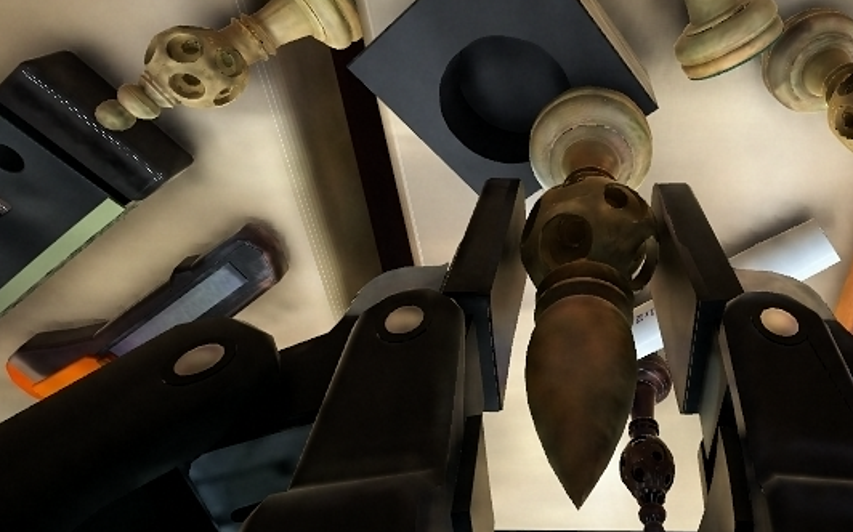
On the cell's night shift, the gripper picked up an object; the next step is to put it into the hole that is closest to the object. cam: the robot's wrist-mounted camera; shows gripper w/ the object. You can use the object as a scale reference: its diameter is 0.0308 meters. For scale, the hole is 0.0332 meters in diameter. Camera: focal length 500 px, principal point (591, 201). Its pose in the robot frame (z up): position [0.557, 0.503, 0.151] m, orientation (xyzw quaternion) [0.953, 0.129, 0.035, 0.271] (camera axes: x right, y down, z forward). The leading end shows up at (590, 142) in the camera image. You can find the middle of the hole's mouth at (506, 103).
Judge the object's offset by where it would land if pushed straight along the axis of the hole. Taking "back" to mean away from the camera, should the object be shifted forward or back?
forward

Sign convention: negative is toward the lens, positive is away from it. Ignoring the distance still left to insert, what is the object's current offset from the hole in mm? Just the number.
5.1

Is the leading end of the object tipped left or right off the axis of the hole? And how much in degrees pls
0°

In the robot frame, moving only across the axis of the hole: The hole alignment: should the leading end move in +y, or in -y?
+y

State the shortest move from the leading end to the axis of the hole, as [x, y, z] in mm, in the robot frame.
[-22.7, 3.9, 0.0]

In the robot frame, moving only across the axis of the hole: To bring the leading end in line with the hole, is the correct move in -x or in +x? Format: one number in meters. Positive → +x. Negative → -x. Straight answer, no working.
-0.0227

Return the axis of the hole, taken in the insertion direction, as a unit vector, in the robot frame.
[0.00, 0.00, -1.00]

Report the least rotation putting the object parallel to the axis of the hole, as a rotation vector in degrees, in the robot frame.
[0, 0, 0]

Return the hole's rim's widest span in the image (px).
137

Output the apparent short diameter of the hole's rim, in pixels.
124

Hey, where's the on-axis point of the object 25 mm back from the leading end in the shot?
(590, 191)

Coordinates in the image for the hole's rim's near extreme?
(516, 36)

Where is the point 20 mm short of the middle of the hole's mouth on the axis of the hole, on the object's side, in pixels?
(493, 137)

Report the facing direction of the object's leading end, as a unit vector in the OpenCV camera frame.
[0.00, -0.53, 0.85]

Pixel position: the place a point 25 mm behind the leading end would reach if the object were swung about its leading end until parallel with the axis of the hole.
(590, 191)

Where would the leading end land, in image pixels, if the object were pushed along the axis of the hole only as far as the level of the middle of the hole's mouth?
(590, 140)
